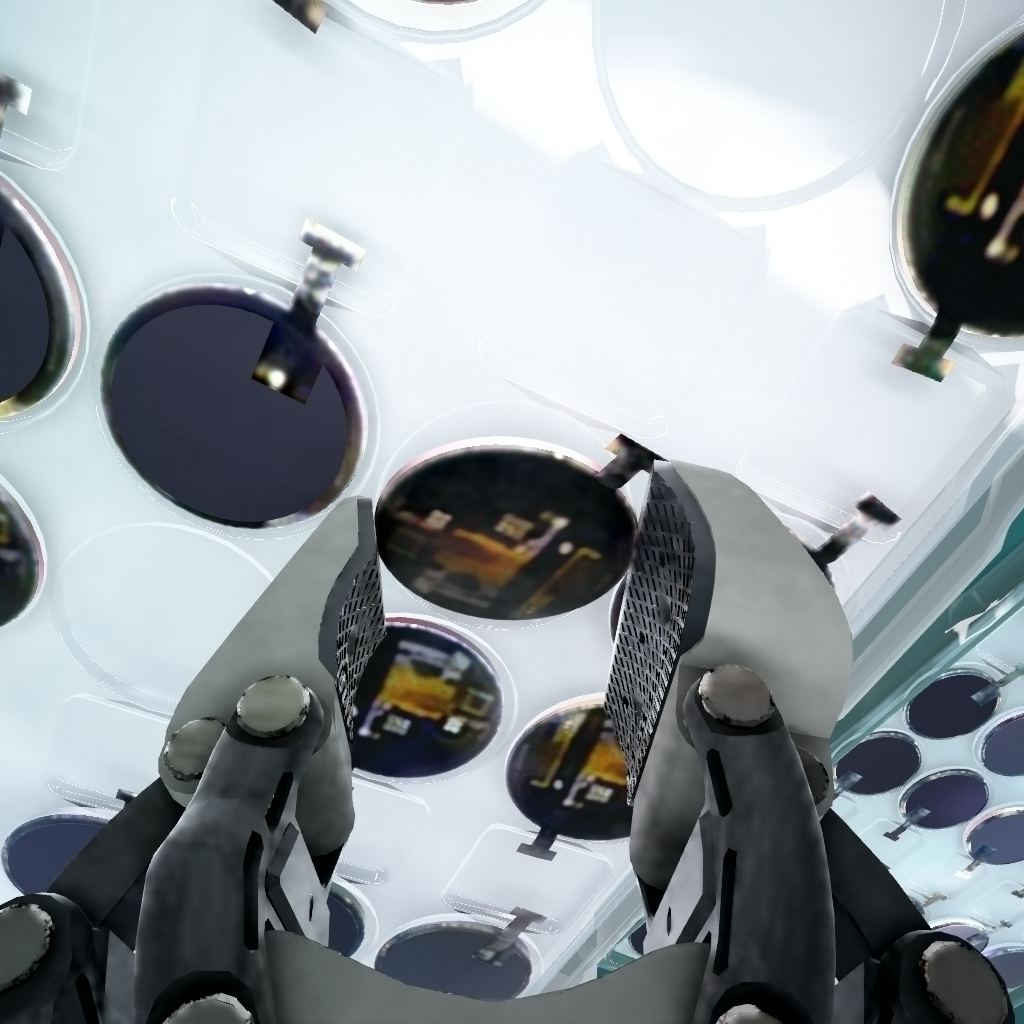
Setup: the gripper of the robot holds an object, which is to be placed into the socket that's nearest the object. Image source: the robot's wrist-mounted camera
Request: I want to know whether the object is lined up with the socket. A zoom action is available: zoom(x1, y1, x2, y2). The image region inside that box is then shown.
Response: zoom(280, 250, 720, 690)
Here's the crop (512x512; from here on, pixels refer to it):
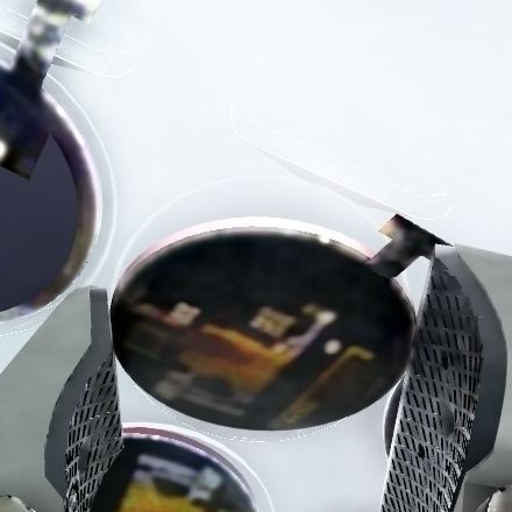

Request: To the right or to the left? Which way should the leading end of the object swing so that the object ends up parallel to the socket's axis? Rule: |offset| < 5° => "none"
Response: none

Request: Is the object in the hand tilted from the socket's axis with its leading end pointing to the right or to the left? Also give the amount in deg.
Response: 1° right

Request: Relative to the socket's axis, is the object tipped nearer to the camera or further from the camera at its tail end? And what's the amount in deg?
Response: 18° further

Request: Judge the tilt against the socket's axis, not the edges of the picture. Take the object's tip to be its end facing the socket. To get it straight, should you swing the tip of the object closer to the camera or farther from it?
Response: farther

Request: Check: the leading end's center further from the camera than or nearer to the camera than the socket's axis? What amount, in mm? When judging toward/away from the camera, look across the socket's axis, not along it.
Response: 3.0 mm nearer

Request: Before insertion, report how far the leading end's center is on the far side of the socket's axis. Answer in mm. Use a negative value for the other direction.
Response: -3.0
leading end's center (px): [262, 328]
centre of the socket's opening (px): [262, 315]
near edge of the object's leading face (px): [264, 214]
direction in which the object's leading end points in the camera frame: [0.04, -0.73, 0.68]
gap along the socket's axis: 9.1 mm
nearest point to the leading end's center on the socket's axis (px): [261, 345]
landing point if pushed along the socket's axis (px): [263, 299]
